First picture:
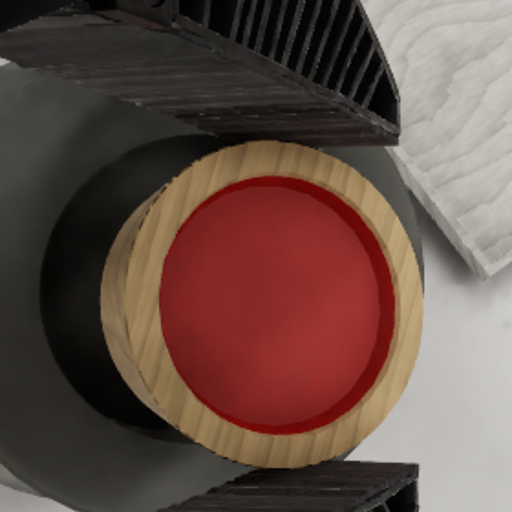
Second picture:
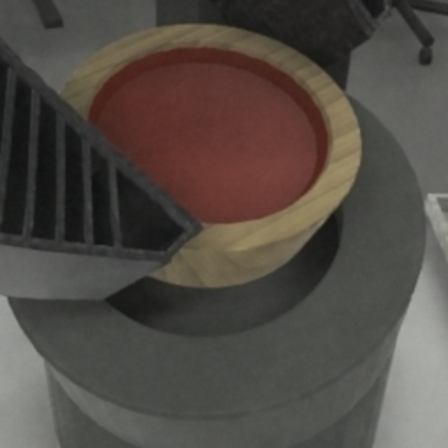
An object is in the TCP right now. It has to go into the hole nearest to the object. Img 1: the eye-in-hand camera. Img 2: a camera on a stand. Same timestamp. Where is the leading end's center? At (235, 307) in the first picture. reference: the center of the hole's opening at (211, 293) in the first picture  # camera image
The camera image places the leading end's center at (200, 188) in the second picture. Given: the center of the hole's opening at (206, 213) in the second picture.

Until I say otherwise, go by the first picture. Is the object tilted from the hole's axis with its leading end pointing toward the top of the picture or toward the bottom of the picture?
down
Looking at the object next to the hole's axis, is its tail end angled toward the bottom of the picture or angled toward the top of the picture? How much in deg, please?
up, 11°
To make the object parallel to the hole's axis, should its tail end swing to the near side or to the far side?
near side
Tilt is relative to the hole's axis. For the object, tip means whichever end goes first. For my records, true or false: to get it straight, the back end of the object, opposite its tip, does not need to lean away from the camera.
True
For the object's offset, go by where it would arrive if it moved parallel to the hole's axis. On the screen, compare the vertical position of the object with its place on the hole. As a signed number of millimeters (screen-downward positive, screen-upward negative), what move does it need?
-0.8 mm
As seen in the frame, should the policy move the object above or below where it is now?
Above
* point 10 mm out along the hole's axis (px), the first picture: (235, 302)
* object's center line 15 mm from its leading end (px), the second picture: (207, 132)
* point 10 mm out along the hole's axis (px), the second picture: (202, 183)
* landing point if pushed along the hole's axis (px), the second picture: (204, 216)
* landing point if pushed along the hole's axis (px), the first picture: (211, 298)
